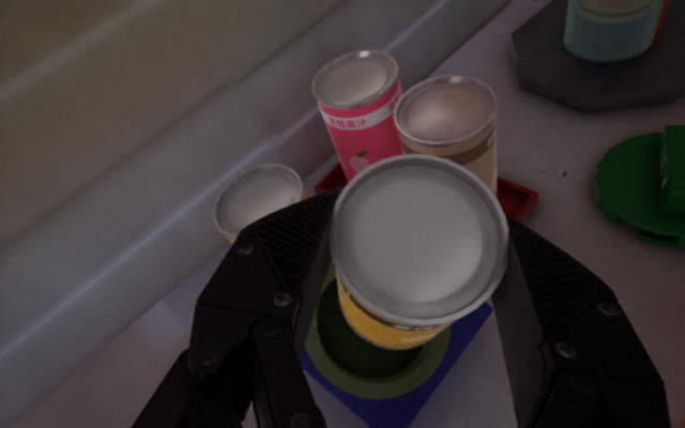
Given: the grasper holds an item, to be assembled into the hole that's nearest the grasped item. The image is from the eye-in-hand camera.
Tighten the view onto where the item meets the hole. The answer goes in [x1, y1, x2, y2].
[230, 118, 540, 428]
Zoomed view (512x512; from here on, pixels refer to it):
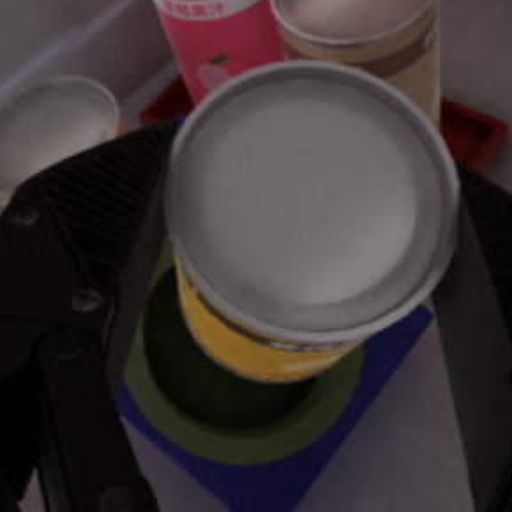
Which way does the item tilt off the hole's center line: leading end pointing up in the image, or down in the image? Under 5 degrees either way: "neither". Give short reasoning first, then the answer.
Leading end at [273, 284]
50 mm back along its center line: [289, 244]
If it were straight, that would be at [299, 274]
The difference has a component of 30.6 px up in the image
At about 3.9 px/mm, that's 30.6 / 3.9 = 7.8 mm
Its back end leans asin(7.8 / 50) = 9° that way, so its leading end points down in the image
Final answer: Down
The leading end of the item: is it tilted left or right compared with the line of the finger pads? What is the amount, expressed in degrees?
0 degrees
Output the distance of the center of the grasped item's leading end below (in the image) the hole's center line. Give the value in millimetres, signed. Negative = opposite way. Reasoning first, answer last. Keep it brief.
Leading end at [273, 284], hole at [241, 333]
Gap along the axis ≈ 5.9 mm
Pushed straight in, it lands at [270, 285]
Its miss has a component of 47.8 px up in the image
Scale that way ≈ 3.13 px/mm
Offset = 47.8 / 3.13 = 15.3 mm
Final answer: -15.3
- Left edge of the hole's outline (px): [140, 333]
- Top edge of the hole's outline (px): [239, 232]
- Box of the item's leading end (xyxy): [177, 193, 369, 383]
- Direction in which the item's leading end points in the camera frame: [0.02, 0.36, 0.93]
